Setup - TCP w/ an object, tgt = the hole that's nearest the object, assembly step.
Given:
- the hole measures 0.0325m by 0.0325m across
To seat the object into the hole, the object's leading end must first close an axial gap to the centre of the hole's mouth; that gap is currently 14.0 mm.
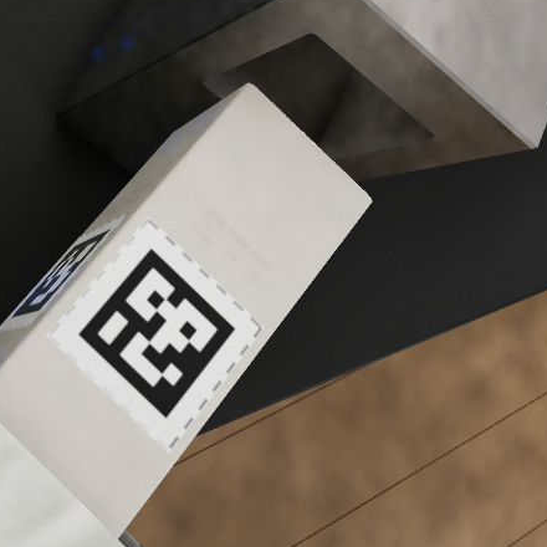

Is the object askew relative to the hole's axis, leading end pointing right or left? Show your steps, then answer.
Leading end at (264, 162)
50 mm back along its center line: (111, 346)
If it were straight, that would be at (157, 381)
The difference has a component of 55.3 px left
At about 5.65 px/mm, that's 55.3 / 5.65 = 9.8 mm
Its tail end leans asin(9.8 / 50) = 11° that way, so its leading end points right
Answer: Right

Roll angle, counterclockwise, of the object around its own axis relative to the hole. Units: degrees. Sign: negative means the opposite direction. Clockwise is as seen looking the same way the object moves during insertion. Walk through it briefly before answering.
Across its leading end, its midline runs from (208, 108) to (320, 215)
Matched to the hole, that would run from (215, 104) to (312, 217)
So it's rolled about 9° counterclockwise
Answer: 9

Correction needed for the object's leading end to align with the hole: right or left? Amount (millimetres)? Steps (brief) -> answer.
Leading end at (264, 162), hole at (309, 107)
Gap along the axis ≈ 14.0 mm
Pushed straight in, it lands at (291, 107)
Its miss has a component of 16.7 px left
Scale that way ≈ 5.19 px/mm
Offset = 16.7 / 5.19 = 3.2 mm
Answer: 3.2 mm right

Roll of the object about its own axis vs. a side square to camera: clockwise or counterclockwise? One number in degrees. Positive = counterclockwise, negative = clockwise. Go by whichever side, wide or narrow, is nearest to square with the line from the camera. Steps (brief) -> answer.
Across its leading end, its midline runs from (208, 108) to (320, 215)
Square to the camera, that would run from (200, 116) to (332, 209)
So it's rolled about 15° clockwise
Answer: -15

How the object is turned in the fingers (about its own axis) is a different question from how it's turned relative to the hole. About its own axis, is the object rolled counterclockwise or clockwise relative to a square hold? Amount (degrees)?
1° counterclockwise

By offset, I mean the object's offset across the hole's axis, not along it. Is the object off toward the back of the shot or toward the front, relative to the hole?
Toward the back

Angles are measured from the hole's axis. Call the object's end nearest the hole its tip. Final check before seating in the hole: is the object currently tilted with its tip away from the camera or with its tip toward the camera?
It is tilted with its tip 5° away from the camera.

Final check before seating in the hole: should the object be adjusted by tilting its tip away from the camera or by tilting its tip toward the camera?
It should be adjusted by tilting its tip 5° toward the camera.

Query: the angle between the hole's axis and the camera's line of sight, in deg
57

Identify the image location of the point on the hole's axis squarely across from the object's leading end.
(282, 163)
